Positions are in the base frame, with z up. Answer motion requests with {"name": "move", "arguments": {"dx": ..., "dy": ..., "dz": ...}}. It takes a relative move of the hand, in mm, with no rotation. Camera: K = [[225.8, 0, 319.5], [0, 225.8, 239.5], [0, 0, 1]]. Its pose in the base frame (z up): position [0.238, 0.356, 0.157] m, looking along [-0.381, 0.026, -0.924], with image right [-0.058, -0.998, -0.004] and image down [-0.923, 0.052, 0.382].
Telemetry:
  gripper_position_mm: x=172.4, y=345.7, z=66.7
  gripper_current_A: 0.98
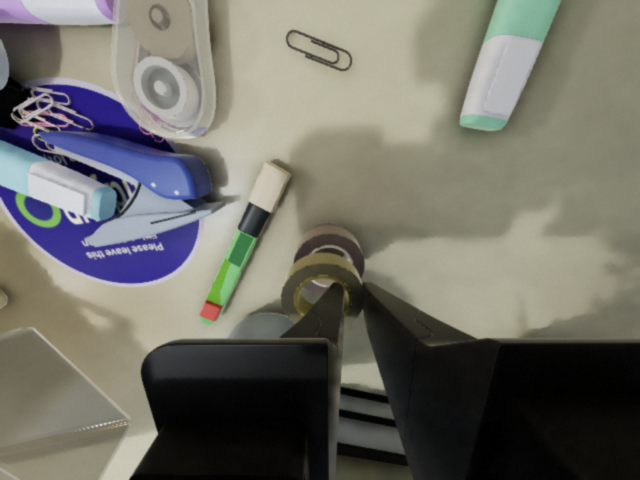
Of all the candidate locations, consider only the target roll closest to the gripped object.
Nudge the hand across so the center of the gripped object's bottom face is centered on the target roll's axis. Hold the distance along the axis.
{"name": "move", "arguments": {"dx": 0.0, "dy": -3.8, "dz": 0.0}}
